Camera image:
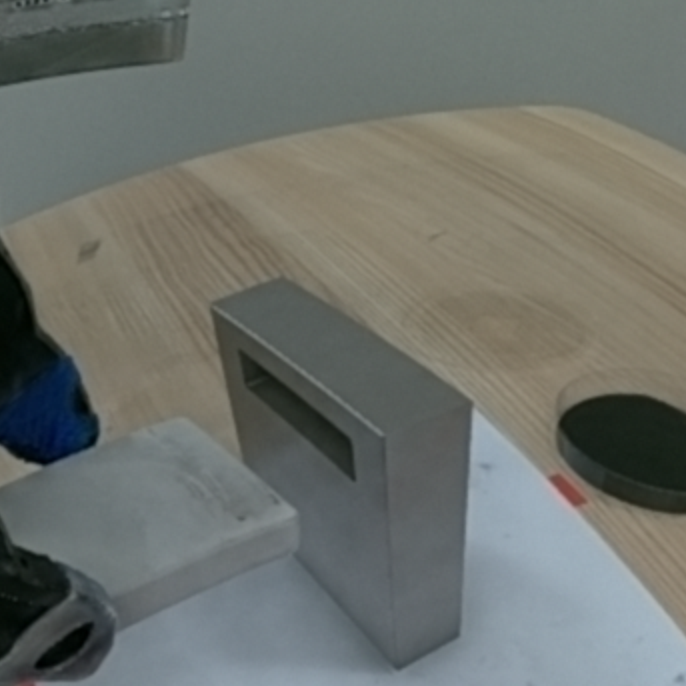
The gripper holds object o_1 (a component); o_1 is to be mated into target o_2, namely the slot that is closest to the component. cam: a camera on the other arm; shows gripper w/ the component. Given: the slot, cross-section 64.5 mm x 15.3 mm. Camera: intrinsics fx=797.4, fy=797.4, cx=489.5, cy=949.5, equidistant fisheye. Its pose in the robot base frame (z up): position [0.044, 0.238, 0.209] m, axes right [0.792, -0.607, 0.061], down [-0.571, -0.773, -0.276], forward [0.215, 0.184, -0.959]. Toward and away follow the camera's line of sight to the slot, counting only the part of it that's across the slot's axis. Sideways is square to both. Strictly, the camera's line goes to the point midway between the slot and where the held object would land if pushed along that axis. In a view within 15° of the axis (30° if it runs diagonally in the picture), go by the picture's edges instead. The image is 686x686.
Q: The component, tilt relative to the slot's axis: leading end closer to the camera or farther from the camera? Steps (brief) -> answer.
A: If it were straight, the component would be seen about 75° from end-on
It's seen about 64° from end-on
Its tail end leans 75 - 64 = 11° closer to the camera, so its leading end points farther from the camera
So: Farther
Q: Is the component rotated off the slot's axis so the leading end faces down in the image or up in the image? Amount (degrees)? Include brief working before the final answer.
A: Leading end at [240, 476]
50 mm back along its center line: [68, 546]
If it were straight, that would be at [73, 569]
The difference has a component of 22.8 px up in the image
At about 3.74 px/mm, that's 22.8 / 3.74 = 6.1 mm
Its tail end leans asin(6.1 / 50) = 7° that way, so its leading end points down in the image
So: 7° down
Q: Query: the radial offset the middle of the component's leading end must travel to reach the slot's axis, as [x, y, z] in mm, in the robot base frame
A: [0.0, 7.5, 8.6]
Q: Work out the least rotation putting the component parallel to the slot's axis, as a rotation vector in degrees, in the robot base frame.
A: [0, -12, -4]
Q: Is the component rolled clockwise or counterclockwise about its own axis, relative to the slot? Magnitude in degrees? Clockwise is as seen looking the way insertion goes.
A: 1° clockwise
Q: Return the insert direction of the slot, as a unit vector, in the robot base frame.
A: [1.00, 0.00, 0.00]
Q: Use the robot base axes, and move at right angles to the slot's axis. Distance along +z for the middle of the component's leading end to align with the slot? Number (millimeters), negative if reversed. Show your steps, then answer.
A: Move down in the image ≈ -11.4 mm, along [0.00, -0.62, -0.79]
Move farther from the camera ≈ 0.6 mm, along [0.00, 0.79, -0.62]
z: -11.4 × -0.79 + 0.6 × -0.62 = 8.6 mm
So: 8.6
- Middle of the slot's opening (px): [292, 409]
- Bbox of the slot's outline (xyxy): [237, 346, 356, 484]
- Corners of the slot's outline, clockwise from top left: [237, 346], [352, 439], [356, 484], [244, 386]
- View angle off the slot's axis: 70°
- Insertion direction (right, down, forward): [0.79, -0.57, 0.21]
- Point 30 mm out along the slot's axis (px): [193, 455]
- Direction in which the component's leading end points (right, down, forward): [0.71, -0.55, 0.43]
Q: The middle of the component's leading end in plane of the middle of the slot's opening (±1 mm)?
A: No
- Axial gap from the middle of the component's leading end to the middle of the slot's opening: 21.1 mm
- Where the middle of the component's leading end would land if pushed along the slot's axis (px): [309, 444]
